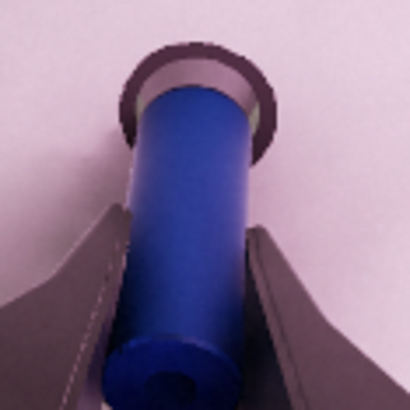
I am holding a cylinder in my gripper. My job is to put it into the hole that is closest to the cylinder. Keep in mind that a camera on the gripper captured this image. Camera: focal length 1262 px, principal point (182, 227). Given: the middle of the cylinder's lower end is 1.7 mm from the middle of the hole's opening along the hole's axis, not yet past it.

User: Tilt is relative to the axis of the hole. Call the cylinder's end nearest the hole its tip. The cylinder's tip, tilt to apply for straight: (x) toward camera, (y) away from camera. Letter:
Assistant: y

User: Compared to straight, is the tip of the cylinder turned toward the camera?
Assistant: Yes

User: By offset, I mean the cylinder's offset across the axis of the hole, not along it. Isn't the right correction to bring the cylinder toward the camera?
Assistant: Yes

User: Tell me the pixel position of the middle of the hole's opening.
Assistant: (196, 114)

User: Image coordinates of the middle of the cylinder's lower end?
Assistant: (194, 131)

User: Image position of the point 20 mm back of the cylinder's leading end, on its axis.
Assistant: (186, 221)

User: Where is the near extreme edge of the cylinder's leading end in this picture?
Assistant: (199, 83)

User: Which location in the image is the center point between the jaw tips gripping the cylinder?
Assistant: (186, 261)

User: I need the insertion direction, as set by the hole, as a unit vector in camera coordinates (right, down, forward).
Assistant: [0.06, -0.56, 0.82]

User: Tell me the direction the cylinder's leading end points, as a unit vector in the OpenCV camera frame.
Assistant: [0.06, -0.62, 0.78]

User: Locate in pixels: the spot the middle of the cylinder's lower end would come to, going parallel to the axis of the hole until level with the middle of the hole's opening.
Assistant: (195, 125)

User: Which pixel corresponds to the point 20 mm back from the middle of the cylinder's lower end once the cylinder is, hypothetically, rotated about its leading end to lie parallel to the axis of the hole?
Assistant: (186, 212)
